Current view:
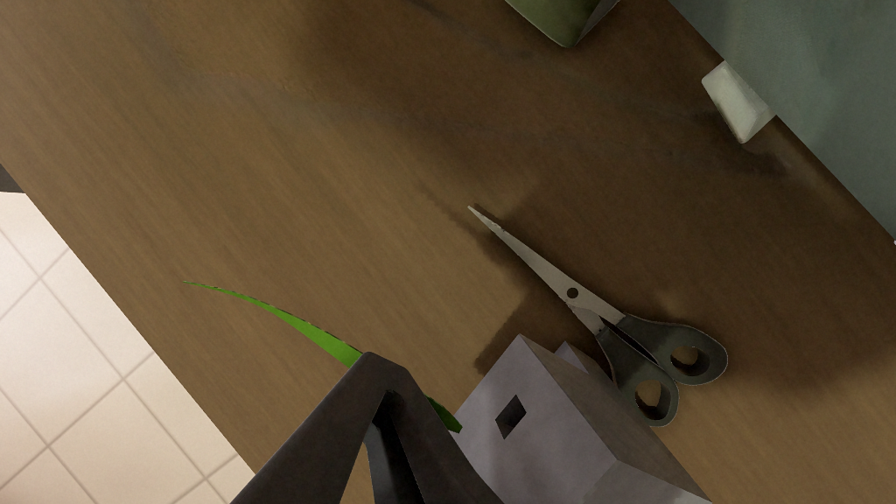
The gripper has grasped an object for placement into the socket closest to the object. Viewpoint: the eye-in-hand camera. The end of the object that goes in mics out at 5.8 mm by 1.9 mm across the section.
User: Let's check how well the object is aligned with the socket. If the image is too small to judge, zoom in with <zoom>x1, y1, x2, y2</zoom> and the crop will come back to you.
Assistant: <zoom>370, 304, 570, 504</zoom>
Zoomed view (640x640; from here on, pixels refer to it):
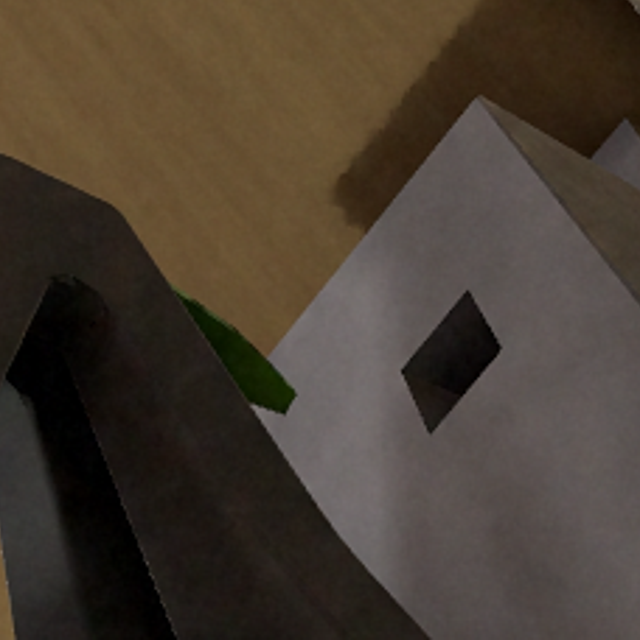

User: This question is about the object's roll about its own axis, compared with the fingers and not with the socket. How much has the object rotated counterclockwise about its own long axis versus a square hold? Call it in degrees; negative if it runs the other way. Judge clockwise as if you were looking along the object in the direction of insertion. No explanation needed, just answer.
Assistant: 23

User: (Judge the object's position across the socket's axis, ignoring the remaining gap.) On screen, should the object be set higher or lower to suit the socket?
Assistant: higher

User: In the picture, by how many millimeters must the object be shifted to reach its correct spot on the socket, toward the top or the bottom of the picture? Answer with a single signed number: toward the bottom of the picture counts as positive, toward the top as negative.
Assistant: -8.5 mm

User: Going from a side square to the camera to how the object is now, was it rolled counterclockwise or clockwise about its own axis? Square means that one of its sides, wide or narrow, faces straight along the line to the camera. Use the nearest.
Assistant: Clockwise

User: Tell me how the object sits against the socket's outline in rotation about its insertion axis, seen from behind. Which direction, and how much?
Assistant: Counterclockwise, 21 degrees

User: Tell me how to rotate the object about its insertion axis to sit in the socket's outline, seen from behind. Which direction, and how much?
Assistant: Clockwise, 21 degrees

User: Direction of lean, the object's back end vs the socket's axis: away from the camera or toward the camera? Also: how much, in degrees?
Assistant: 14 degrees away

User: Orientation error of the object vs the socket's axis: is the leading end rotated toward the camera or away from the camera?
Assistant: Toward

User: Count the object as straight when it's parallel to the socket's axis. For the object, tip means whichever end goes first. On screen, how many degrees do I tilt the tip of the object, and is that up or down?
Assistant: 9°, up

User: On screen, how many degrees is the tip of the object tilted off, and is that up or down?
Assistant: 9°, down

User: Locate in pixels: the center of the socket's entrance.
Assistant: [449, 360]

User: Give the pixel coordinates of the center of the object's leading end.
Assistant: [288, 399]

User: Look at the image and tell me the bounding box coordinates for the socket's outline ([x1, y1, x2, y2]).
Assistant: [400, 288, 503, 435]

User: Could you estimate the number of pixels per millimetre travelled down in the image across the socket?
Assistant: 10.9

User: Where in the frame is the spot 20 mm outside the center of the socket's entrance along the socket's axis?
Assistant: [298, 293]

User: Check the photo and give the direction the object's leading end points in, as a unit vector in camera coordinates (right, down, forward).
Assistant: [0.82, 0.57, 0.09]

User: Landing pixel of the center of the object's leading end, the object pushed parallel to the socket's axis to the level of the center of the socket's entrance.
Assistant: [423, 452]

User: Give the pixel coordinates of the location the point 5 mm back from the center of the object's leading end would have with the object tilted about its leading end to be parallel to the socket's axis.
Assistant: [245, 383]

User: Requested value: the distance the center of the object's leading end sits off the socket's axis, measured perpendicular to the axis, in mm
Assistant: 8.5
